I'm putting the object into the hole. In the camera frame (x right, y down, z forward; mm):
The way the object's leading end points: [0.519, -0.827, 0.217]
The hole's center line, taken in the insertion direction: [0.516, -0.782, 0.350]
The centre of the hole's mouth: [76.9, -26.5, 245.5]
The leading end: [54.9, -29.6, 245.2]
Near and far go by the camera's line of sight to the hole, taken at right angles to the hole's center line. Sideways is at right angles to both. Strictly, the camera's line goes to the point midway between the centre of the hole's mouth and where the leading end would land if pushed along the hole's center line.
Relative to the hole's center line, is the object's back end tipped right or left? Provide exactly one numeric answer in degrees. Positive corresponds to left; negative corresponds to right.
0

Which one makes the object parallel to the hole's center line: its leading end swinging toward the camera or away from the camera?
away

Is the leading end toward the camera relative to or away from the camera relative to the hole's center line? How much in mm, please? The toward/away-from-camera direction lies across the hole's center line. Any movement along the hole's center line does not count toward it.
toward, 1 mm

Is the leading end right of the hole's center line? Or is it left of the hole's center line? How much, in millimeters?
left, 20 mm
